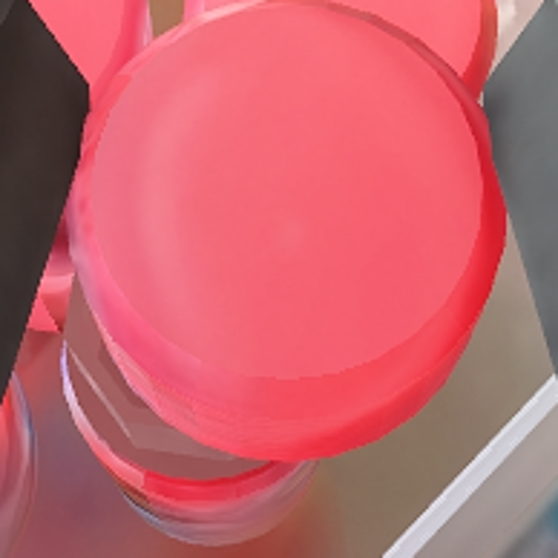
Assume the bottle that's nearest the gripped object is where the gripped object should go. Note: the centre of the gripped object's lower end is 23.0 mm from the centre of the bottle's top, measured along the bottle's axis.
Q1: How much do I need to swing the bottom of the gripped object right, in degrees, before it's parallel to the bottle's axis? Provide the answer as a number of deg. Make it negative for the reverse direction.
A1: -1.1

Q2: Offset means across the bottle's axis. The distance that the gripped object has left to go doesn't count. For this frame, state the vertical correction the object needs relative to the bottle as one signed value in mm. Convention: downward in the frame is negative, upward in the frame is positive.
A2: +2.2 mm

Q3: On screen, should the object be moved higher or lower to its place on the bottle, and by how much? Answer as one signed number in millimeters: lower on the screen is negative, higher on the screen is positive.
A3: +2.2 mm

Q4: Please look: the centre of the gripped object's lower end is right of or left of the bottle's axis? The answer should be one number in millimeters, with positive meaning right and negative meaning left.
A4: 7.4

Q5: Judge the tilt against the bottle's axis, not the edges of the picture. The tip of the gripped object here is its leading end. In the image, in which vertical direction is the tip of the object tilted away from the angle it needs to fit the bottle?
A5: Down

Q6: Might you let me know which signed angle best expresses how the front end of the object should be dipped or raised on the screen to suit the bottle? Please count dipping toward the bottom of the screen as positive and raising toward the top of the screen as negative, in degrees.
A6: -2.5°
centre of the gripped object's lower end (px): (285, 269)
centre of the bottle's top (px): (195, 305)
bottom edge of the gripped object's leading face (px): (286, 462)
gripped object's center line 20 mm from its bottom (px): (286, 184)
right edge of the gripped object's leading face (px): (481, 268)
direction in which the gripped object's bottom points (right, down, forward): [0.02, 0.24, 0.97]
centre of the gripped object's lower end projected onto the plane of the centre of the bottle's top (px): (280, 330)
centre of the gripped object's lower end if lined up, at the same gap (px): (186, 241)
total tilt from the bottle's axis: 2.7 deg
